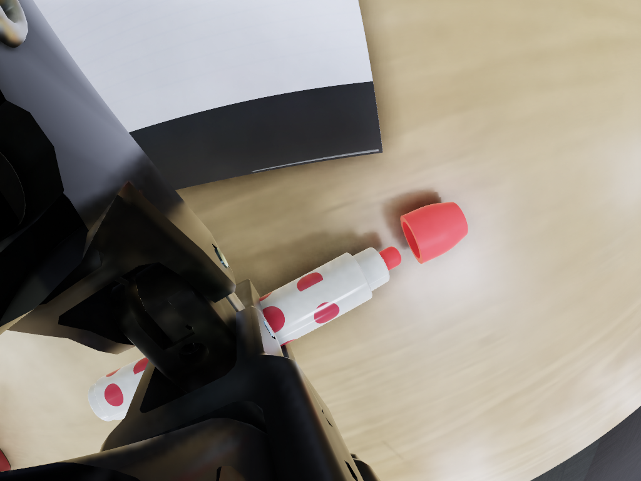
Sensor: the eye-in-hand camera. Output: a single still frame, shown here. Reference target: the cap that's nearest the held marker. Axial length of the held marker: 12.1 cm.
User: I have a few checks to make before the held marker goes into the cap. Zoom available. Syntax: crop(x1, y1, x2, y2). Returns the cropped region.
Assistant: crop(290, 170, 470, 350)
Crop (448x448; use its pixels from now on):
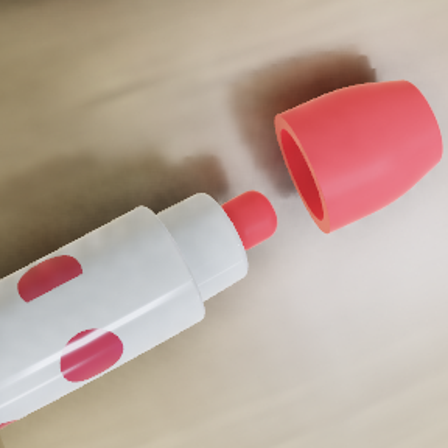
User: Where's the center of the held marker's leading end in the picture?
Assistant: (268, 208)
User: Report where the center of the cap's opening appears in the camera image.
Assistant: (301, 174)
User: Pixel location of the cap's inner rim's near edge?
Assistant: (310, 170)
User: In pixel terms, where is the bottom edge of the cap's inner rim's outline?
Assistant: (321, 221)
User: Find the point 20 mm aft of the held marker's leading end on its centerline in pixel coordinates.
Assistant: (139, 280)
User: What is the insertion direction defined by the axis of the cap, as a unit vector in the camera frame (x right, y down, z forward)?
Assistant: [0.92, -0.39, -0.07]
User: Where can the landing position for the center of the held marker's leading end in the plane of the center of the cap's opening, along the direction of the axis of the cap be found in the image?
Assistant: (308, 190)
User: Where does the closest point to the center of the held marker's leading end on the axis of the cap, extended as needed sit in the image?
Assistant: (262, 192)
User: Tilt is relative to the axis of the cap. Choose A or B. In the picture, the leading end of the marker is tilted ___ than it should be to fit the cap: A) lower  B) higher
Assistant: B
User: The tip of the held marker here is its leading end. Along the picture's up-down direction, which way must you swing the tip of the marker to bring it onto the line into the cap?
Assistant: Downward
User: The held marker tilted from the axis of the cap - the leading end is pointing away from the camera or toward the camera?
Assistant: Away
